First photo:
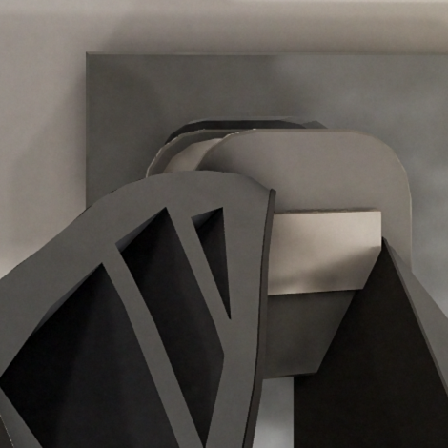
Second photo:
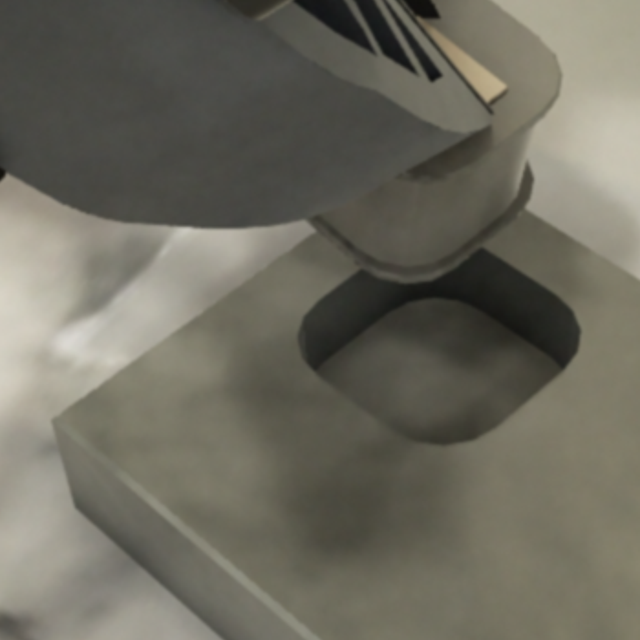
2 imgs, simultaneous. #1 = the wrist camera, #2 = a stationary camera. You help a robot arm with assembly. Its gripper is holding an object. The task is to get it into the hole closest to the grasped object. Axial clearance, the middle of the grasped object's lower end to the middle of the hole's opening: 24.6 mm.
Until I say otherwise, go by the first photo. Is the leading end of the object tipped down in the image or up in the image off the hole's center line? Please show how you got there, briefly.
Leading end at (243, 233)
20 mm back along its center line: (305, 251)
If it were straight, that would be at (270, 245)
The difference has a component of 6.9 px down in the image
At about 9.24 px/mm, that's 6.9 / 9.24 = 0.7 mm
Its rear end leans asin(0.7 / 20) = 2° that way, so its leading end points up in the image
Answer: up

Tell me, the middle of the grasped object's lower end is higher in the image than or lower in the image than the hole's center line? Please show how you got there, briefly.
Leading end at (243, 233), hole at (255, 217)
Gap along the axis ≈ 24.6 mm
Pushed straight in, it lands at (220, 223)
Its miss has a component of 4.9 px down in the image
Scale that way ≈ 6.5 px/mm
Offset = 4.9 / 6.5 = 0.8 mm
Answer: lower

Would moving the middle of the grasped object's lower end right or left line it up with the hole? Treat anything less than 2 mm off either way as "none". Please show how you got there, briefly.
Leading end at (243, 233), hole at (255, 217)
Gap along the axis ≈ 24.6 mm
Pushed straight in, it lands at (220, 223)
Its miss has a component of 34.4 px left
Scale that way ≈ 6.38 px/mm
Offset = 34.4 / 6.38 = 5.4 mm
Answer: right

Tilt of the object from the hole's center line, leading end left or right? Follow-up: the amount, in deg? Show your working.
Leading end at (243, 233)
20 mm back along its center line: (305, 251)
If it were straight, that would be at (270, 245)
The difference has a component of 35.6 px right
At about 8.98 px/mm, that's 35.6 / 8.98 = 4.0 mm
Its rear end leans asin(4.0 / 20) = 12° that way, so its leading end points left
Answer: left, 12 deg
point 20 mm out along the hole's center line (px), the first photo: (278, 225)
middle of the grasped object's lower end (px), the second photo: (403, 177)
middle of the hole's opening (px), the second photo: (438, 334)
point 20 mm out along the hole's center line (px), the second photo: (439, 223)
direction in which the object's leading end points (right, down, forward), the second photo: [-0.09, 0.53, 0.84]
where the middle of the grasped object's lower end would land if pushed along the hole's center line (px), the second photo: (405, 316)

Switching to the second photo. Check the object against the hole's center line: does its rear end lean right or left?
right

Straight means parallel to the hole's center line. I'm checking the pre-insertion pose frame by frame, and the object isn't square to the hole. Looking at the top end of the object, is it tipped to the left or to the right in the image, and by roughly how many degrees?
To the right, about 7°

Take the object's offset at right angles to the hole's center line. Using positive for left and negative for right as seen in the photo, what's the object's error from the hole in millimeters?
+4.4 mm

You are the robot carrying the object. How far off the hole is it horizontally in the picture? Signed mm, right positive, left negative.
-4.4 mm
